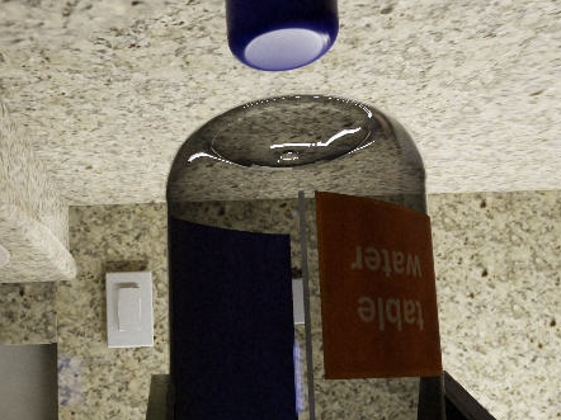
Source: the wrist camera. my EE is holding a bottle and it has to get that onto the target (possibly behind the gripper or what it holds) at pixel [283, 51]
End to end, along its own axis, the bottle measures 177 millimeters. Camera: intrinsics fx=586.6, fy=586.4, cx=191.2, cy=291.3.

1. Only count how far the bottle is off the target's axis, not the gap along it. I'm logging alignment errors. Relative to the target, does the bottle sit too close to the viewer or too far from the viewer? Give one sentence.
It sits too far from the viewer.
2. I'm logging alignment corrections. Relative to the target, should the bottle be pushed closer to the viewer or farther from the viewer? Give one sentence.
It should be pushed closer to the viewer.
